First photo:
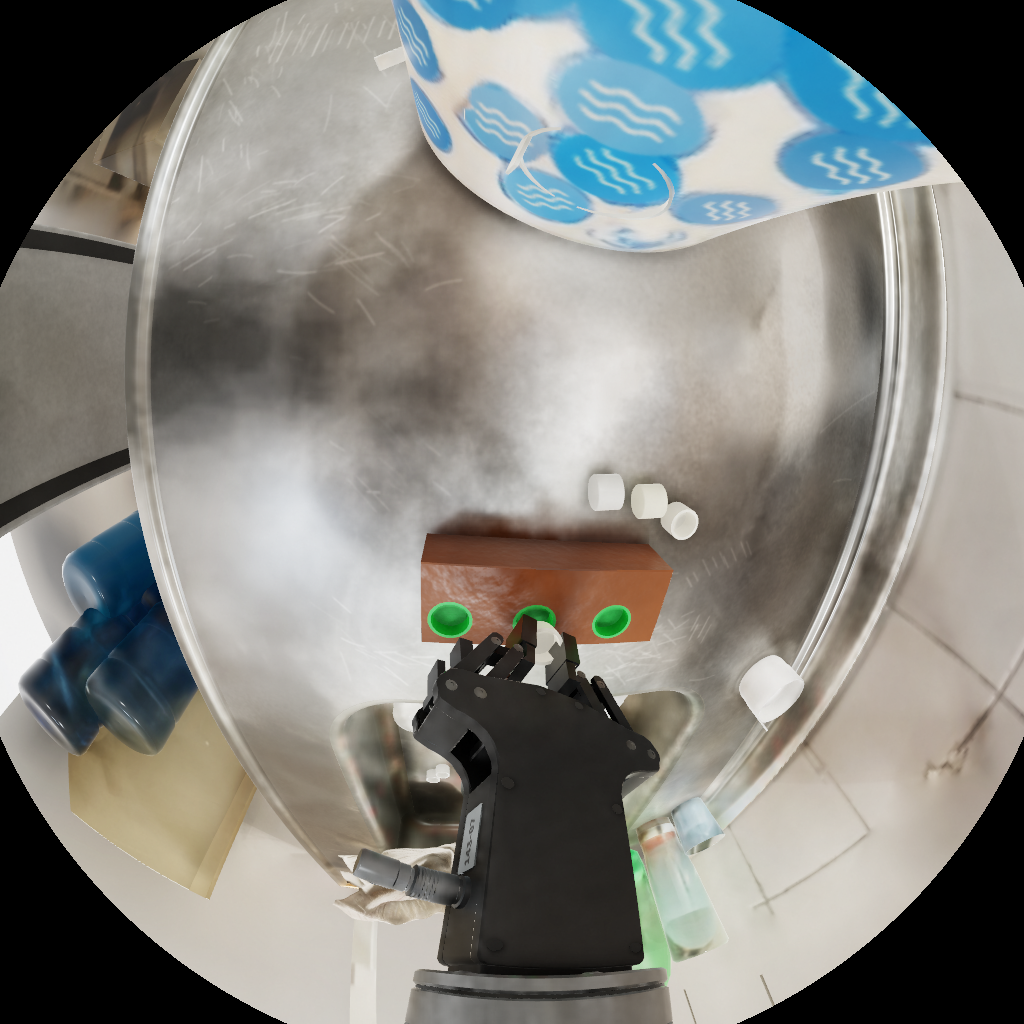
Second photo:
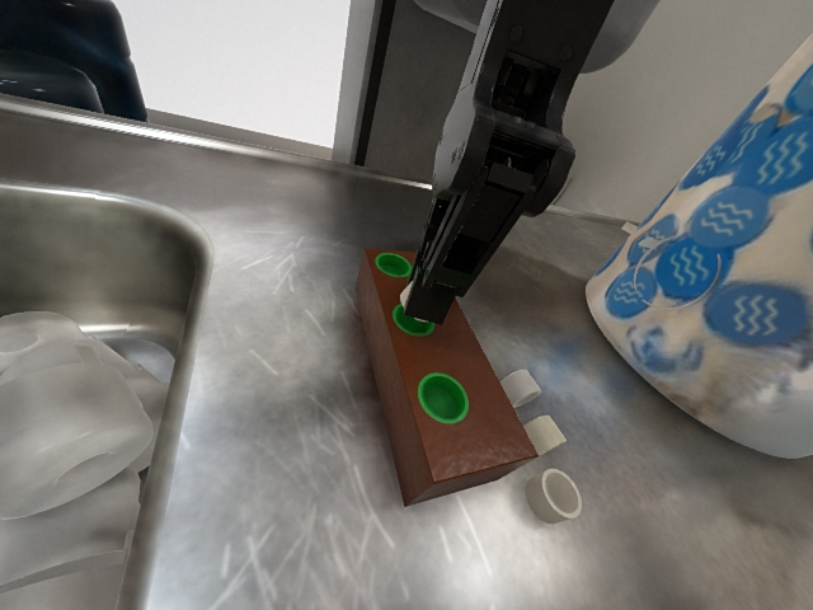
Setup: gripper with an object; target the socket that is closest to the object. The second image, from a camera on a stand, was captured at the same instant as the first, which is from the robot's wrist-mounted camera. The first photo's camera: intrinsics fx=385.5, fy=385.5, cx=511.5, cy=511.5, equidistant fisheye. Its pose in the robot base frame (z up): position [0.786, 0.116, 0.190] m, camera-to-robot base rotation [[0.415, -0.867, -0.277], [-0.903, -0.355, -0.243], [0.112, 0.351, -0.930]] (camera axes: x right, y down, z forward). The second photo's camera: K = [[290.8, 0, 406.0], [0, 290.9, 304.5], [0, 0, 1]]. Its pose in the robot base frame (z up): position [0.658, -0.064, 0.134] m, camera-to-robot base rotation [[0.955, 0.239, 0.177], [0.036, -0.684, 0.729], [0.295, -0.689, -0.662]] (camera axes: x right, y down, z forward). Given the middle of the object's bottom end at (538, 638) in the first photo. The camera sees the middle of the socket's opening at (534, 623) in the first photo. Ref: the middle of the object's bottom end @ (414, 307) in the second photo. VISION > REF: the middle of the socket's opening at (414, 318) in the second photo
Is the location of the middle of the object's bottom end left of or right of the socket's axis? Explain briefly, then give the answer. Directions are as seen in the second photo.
Leading end at (414, 307), socket at (414, 318)
Gap along the axis ≈ 8.8 mm
Pushed straight in, it lands at (408, 319)
Its miss has a component of 4.1 px left
Scale that way ≈ 1.99 px/mm
Offset = 4.1 / 1.99 = 2.1 mm
Answer: left
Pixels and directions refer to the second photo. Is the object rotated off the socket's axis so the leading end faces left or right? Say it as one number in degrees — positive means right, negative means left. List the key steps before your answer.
Leading end at (414, 307)
10 mm back along its center line: (427, 294)
If it were straight, that would be at (421, 292)
The difference has a component of 6.5 px right
At about 2.17 px/mm, that's 6.5 / 2.17 = 3.0 mm
Its rear end leans asin(3.0 / 10) = 17° that way, so its leading end points left
Answer: -17
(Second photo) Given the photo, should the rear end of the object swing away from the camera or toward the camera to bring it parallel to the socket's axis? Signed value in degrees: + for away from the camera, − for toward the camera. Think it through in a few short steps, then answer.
Leading end at (414, 307)
10 mm back along its center line: (427, 294)
If it were straight, that would be at (421, 292)
The difference has a component of 3.1 px away from the camera
At about 1.34 px/mm, that's 3.1 / 1.34 = 2.3 mm
Its rear end leans asin(2.3 / 10) = 13° that way, so its leading end points toward the camera
Answer: -13
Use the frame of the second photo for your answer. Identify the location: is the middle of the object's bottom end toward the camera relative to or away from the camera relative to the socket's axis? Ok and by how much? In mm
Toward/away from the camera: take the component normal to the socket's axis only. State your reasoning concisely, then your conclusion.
The second photo: leading end at (414, 307), socket at (414, 318)
The first photo: leading end at (538, 638), socket at (534, 623)
Let g be the gap along the axis, d the offset away from the second photo's camera, and s the offset to the right in the second photo
s ≈ -2.1 mm
In the second photo it looks 4.6 mm out along the axis: 0.73 g + 0.69 d + 0.01 s = 4.6
In the first photo it looks 8.0 mm out along the axis: 0.62 g - 0.64 d - 0.45 s = 8.0
Solving: g = 8.7 mm, d = -2.6 mm
Answer: toward, 2.6 mm
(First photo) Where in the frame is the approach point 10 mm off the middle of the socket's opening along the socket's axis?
(537, 635)
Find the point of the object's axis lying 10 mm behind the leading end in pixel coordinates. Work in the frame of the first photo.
(542, 644)
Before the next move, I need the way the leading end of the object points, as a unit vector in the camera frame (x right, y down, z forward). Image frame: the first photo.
[-0.12, 0.03, 0.99]
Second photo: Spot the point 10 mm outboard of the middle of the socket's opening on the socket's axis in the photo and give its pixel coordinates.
(420, 304)
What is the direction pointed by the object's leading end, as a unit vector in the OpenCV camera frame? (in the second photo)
[-0.61, 0.65, 0.45]
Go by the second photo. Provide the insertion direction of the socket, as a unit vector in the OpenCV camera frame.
[-0.29, 0.69, 0.66]
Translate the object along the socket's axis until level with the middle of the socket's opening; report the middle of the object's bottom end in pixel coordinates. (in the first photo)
(535, 627)
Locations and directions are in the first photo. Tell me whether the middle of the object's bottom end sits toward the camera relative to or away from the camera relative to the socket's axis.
away
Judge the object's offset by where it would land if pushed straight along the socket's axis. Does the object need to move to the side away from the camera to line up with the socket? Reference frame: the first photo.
No
